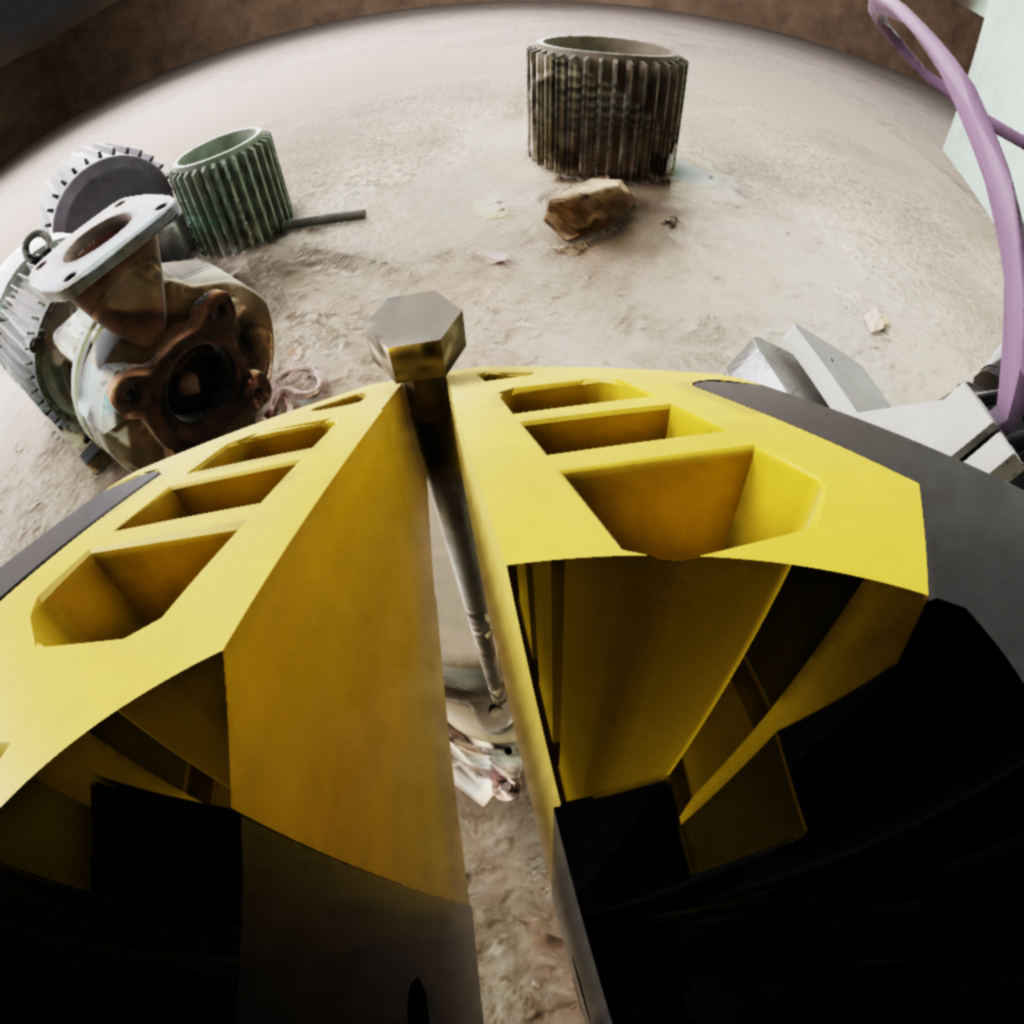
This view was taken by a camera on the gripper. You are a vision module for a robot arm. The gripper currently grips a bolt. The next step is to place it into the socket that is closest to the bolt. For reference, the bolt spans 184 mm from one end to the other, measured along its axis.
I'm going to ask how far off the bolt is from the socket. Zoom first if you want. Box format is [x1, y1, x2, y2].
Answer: [450, 640, 550, 740]
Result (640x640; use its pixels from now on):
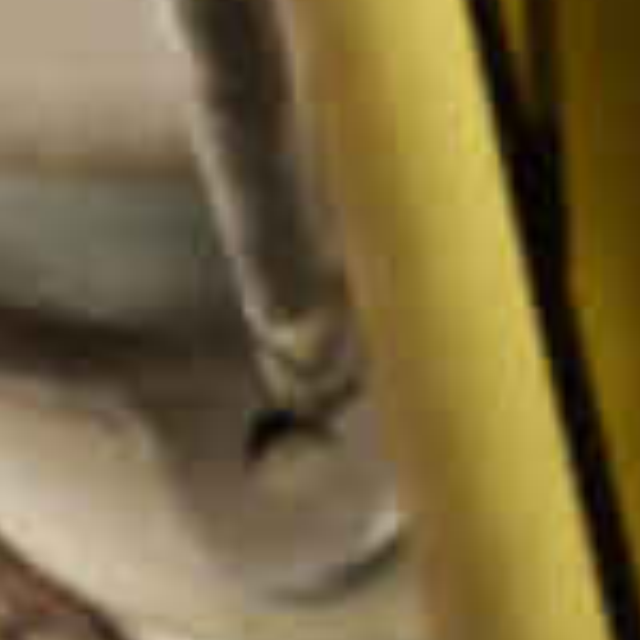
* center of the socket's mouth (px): (290, 448)
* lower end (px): (315, 384)
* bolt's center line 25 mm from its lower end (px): (292, 296)
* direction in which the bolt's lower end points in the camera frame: [0.03, 0.53, 0.85]
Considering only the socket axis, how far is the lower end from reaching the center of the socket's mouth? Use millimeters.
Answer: Unclear from nearly end-on: probably 0 to 16 mm. A look from the side would help.
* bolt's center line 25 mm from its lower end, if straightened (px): (293, 301)
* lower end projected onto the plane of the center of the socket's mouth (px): (323, 414)
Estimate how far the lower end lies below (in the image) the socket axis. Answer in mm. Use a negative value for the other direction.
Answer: -2
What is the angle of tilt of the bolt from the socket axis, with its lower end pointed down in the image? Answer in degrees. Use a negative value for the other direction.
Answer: 1
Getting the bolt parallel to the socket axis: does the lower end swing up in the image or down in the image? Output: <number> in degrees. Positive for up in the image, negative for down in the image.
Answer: 1
